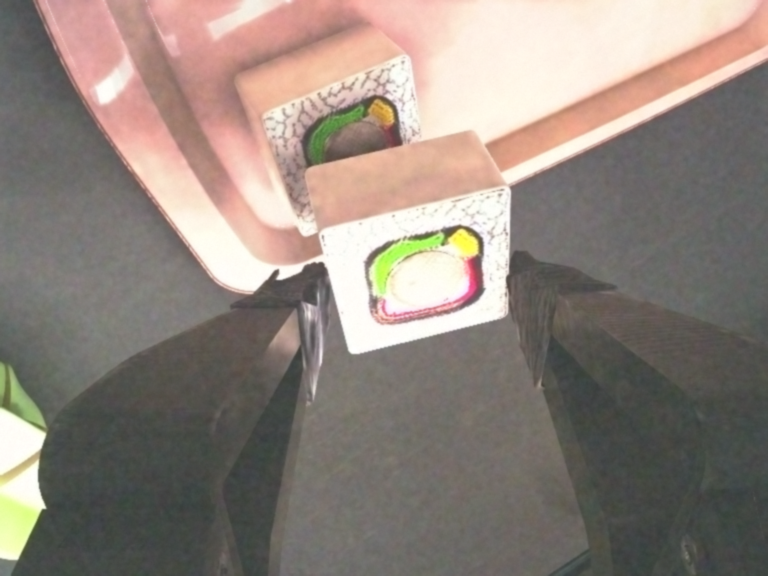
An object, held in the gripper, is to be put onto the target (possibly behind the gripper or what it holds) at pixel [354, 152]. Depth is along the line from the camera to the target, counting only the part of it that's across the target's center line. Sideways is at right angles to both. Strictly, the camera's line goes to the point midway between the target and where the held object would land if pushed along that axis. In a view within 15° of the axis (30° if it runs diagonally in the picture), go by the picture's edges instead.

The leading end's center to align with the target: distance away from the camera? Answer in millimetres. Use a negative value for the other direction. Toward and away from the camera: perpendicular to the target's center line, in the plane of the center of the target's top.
-6.5
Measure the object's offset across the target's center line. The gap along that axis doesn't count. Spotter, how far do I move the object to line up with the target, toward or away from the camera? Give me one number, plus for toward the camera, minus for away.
+6.5 mm
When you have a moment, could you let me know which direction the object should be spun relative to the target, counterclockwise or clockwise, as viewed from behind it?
Counterclockwise
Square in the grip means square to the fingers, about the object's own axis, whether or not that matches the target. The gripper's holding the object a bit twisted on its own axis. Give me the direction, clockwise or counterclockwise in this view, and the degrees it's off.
Counterclockwise, 6°
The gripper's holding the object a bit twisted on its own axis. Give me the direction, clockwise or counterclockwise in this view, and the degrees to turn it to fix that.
Clockwise, 6°
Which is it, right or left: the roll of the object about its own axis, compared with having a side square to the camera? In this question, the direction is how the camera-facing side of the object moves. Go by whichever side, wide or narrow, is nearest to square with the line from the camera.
right
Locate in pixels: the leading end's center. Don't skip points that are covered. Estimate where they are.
(399, 215)
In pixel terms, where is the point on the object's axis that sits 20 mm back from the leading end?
(422, 275)
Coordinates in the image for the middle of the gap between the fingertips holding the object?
(415, 271)
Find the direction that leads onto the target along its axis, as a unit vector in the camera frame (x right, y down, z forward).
[-0.44, -0.62, 0.65]
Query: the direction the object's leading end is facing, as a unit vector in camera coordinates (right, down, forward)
[-0.21, -0.69, 0.69]
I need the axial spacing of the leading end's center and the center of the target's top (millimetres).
19.2 mm
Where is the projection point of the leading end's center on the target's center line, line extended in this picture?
(390, 196)
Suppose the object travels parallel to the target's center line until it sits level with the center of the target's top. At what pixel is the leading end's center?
(364, 172)
